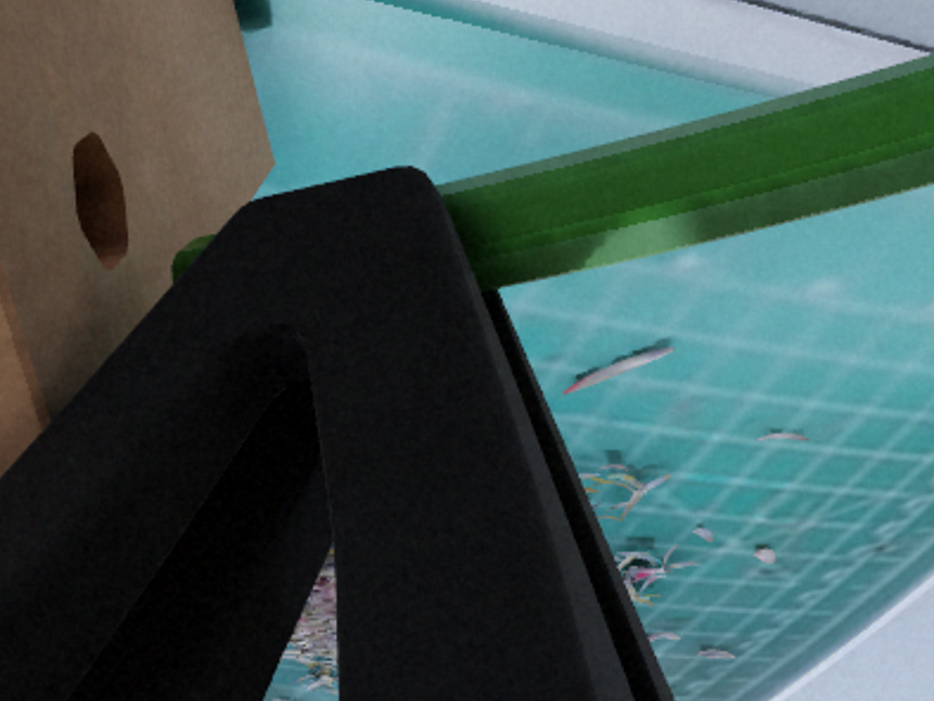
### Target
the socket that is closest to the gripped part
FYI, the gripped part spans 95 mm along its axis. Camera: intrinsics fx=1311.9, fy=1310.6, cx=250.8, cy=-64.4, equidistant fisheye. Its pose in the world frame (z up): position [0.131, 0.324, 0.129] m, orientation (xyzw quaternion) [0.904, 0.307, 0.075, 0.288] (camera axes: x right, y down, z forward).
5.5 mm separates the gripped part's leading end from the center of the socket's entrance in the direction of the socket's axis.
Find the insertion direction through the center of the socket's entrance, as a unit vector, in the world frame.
[-0.57, -0.82, 0.00]
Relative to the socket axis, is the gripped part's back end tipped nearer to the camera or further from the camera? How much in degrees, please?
14° nearer
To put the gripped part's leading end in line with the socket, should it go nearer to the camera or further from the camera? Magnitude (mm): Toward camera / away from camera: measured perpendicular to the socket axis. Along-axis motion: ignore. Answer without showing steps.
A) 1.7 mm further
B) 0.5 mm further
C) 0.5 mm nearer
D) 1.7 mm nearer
D
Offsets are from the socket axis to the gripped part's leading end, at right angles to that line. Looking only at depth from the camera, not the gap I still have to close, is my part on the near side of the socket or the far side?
It's on the far side.
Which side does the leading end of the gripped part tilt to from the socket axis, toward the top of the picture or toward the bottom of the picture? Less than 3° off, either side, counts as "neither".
neither
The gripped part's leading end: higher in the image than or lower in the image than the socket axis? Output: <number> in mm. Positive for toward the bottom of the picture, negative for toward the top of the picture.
+8.0
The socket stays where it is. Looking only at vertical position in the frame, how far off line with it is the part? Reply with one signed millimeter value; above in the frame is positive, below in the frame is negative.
-8.0 mm
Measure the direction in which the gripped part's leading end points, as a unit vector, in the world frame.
[-0.40, -0.90, -0.16]
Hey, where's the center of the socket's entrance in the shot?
(101, 200)
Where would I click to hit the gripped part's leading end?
(195, 290)
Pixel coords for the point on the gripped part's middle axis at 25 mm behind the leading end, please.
(508, 227)
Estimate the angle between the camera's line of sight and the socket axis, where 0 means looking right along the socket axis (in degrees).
69
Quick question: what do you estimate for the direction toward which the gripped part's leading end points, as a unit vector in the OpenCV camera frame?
[-0.85, 0.28, 0.44]
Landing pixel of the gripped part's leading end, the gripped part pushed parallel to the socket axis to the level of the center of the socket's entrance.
(128, 301)
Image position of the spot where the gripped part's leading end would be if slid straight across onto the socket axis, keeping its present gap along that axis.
(169, 187)
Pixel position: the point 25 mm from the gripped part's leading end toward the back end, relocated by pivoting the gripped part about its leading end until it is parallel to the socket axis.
(525, 226)
